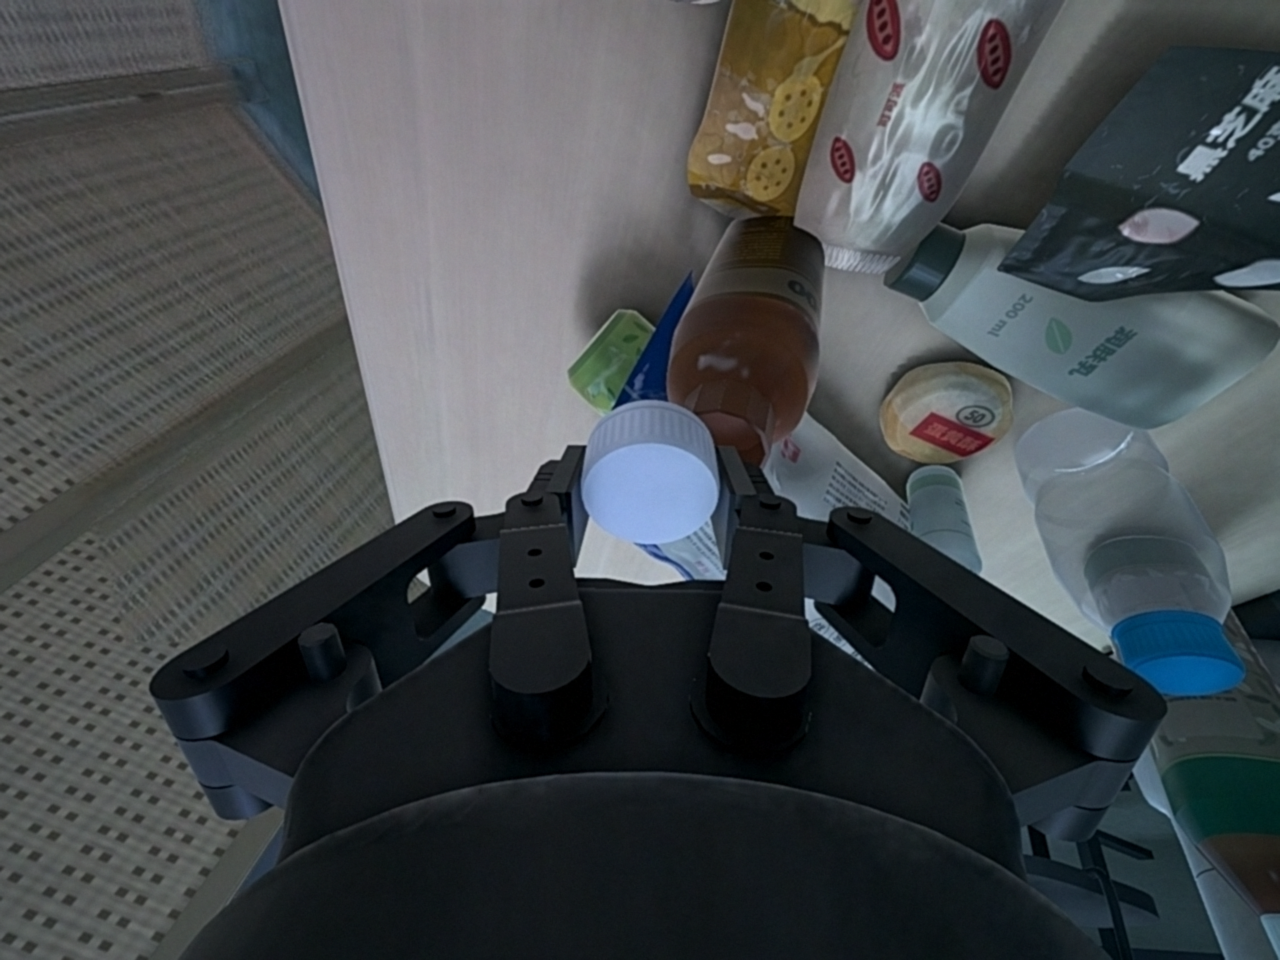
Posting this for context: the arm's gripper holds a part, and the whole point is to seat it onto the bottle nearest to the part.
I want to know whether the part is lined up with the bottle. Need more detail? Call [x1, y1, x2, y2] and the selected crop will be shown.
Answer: [460, 250, 830, 620]
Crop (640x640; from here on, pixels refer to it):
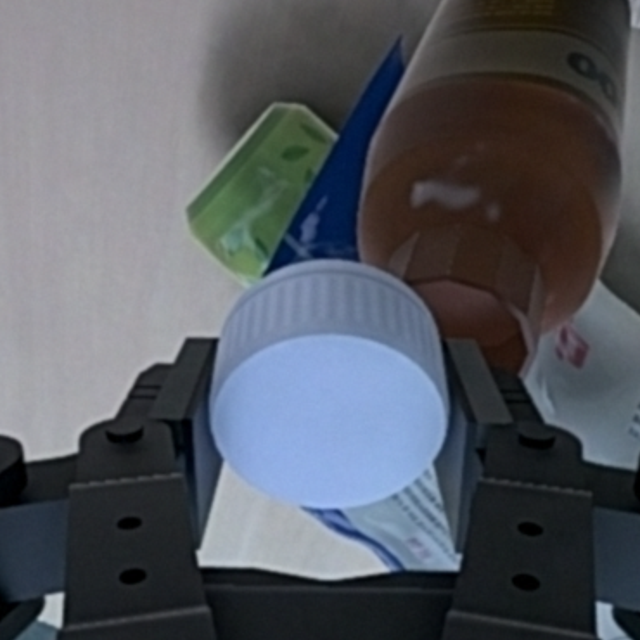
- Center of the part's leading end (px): (329, 350)
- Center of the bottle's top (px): (448, 345)
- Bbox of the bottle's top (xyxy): [366, 274, 536, 407]
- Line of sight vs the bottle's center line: 41°
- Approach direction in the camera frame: [0.29, -0.68, 0.67]
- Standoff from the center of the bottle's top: 16.9 mm
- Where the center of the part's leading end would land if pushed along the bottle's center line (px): (353, 293)
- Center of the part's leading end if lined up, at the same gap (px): (431, 405)
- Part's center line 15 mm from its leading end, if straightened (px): (304, 409)
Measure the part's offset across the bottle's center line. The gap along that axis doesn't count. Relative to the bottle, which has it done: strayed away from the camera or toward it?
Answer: toward
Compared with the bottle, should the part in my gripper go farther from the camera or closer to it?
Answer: It should go farther from the camera.
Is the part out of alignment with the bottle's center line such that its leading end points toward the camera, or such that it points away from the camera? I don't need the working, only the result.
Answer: Away
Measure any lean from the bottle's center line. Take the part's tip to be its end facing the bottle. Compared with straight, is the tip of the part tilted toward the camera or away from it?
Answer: The tip is tilted 9° away from the camera.
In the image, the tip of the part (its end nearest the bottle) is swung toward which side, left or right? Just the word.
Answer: left
